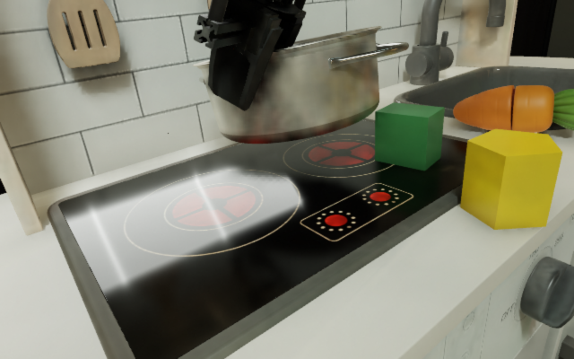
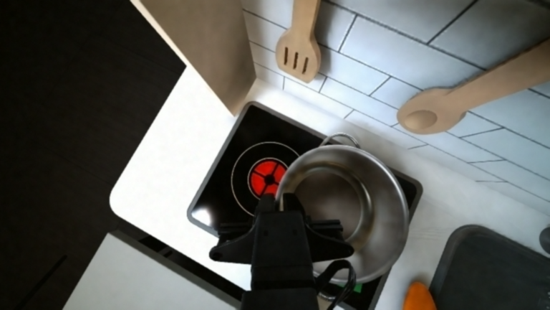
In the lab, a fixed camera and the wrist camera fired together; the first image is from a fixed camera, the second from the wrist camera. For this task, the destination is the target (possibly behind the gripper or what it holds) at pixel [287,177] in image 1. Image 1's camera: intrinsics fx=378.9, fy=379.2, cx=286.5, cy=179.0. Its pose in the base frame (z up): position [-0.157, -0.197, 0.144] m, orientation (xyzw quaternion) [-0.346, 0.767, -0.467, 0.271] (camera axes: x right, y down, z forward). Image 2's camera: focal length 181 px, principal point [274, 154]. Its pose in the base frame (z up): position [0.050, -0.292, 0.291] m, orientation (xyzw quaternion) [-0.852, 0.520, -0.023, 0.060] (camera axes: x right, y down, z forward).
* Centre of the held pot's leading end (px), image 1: [299, 122]
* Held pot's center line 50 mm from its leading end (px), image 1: [286, 48]
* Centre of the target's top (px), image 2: [303, 200]
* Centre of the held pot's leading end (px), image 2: [325, 206]
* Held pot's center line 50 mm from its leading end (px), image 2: [340, 208]
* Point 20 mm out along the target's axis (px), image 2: [306, 202]
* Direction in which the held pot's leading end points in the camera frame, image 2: [0.00, 0.24, 0.97]
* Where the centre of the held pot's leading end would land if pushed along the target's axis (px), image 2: [319, 203]
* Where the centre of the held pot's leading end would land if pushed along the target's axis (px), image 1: [303, 165]
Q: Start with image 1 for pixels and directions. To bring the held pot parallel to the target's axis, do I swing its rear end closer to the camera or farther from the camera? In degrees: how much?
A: Closer, 4°
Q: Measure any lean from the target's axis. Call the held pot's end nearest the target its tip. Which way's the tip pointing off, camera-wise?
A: Toward the camera.
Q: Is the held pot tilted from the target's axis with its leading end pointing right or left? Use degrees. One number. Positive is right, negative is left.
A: 6
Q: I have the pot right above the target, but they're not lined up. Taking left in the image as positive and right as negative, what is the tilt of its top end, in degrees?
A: 6°
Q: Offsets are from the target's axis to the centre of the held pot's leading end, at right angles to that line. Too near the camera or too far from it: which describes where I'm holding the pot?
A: Too far from it.
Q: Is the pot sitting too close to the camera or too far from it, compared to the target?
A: Too far
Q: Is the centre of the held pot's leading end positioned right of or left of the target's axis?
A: Right
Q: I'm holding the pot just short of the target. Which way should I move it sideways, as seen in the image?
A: Left.
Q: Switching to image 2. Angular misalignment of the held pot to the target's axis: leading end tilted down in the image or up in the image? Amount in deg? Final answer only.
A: Down, 7°
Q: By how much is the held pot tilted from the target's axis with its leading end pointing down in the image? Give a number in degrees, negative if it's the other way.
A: 7
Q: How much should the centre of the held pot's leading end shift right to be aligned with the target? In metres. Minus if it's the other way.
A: -0.0219
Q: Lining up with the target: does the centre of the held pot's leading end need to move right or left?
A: Left
